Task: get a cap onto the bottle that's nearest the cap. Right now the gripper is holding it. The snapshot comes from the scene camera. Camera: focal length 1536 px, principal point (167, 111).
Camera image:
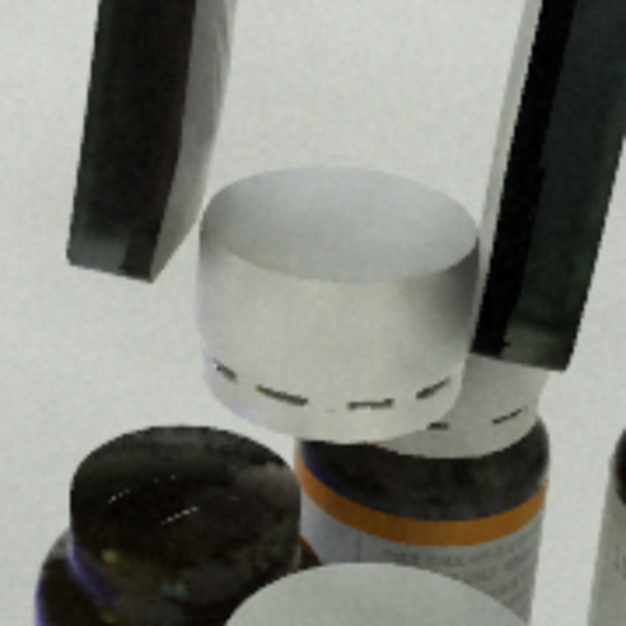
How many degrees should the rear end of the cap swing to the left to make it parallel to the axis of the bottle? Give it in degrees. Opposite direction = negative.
0

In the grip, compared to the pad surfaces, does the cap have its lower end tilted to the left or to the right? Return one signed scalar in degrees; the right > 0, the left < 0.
5

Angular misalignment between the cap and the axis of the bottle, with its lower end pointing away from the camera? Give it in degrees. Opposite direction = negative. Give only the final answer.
0

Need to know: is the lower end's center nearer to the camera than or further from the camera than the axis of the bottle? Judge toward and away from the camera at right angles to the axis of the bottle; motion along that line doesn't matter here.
further

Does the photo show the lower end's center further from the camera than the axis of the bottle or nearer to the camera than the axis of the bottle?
further

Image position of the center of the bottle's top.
(185, 489)

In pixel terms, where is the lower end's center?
(329, 371)

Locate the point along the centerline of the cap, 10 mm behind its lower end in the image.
(337, 258)

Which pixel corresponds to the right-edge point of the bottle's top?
(303, 497)

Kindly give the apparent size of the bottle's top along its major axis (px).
232 px

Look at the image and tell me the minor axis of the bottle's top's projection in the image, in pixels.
139 px

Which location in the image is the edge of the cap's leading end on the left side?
(200, 363)

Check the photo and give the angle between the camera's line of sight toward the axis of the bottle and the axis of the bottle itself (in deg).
54°

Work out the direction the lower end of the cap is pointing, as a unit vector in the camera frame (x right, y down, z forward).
[-0.02, 0.93, 0.36]

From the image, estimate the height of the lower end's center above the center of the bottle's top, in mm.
8.0 mm

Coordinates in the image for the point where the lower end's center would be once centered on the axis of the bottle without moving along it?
(188, 402)

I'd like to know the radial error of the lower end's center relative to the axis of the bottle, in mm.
12.4 mm
